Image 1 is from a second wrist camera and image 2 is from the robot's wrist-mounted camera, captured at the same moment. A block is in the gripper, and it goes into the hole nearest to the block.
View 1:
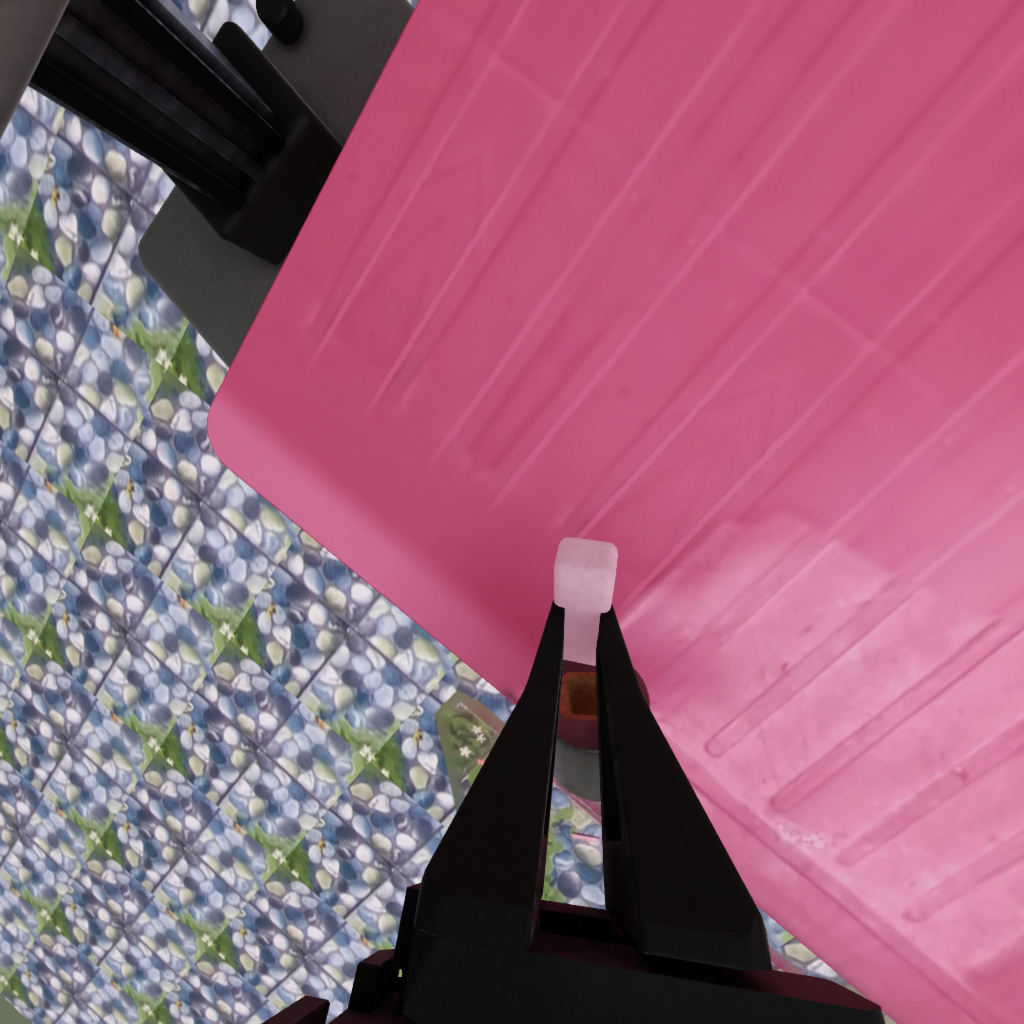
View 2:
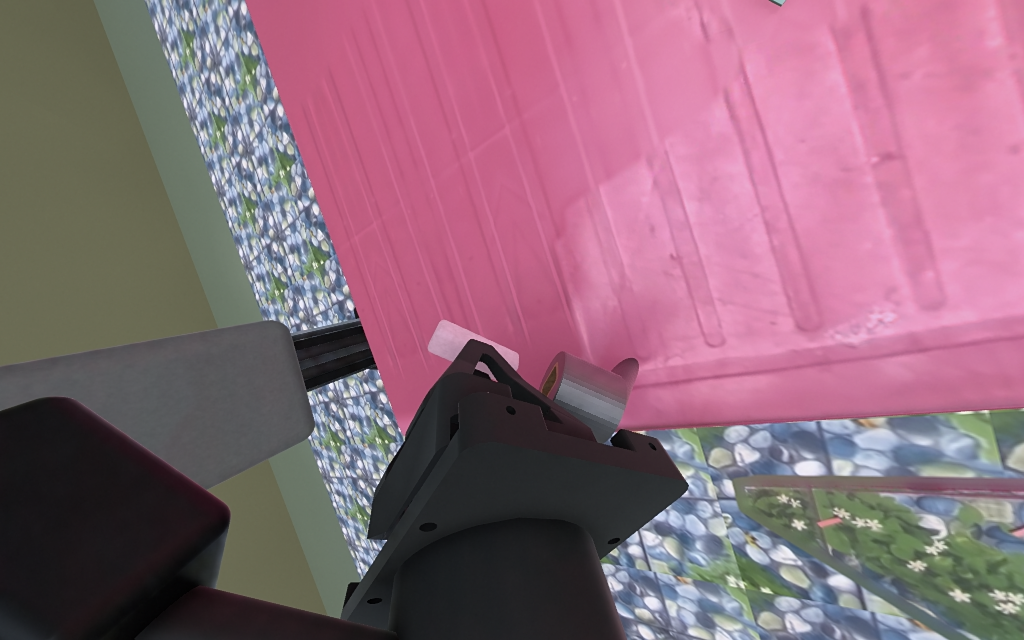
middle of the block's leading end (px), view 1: (579, 647)
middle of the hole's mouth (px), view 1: (591, 695)
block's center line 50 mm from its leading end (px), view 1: (586, 552)
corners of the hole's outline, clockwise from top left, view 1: (567, 675), (616, 677), (619, 716), (565, 713)
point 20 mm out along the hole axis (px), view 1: (589, 660)
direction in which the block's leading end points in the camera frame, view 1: [0.06, 0.74, 0.67]
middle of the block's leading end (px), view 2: (513, 369)
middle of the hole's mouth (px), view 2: (548, 384)
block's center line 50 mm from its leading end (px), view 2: (433, 334)
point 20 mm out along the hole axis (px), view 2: (516, 370)
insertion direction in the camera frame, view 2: [0.91, 0.40, 0.05]
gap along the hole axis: 21.4 mm
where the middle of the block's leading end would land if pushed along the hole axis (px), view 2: (546, 383)
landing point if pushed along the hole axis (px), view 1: (582, 684)
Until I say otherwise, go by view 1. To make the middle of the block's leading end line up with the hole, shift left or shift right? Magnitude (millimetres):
right, 2.9 mm
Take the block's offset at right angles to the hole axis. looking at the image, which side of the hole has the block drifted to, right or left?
left
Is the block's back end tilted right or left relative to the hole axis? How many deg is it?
right, 5°
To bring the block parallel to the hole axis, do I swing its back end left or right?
left
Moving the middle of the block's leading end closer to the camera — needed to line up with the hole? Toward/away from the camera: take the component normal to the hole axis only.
yes
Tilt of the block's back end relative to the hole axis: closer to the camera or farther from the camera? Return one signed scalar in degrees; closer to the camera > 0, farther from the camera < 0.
9
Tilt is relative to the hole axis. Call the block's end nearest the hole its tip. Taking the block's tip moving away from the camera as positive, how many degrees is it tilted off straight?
9°
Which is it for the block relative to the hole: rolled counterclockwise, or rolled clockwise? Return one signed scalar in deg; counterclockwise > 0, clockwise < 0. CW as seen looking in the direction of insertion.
-7
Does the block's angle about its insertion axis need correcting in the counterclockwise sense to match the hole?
Yes.
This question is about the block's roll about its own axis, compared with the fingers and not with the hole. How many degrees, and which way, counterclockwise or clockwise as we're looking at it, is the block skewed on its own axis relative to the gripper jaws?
7 degrees clockwise
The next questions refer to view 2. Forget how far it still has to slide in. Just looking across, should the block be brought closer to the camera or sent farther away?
closer
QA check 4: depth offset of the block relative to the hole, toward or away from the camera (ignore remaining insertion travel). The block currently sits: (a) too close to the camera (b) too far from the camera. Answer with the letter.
b
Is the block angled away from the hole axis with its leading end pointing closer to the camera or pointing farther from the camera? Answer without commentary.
farther
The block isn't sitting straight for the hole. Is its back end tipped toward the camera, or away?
Toward
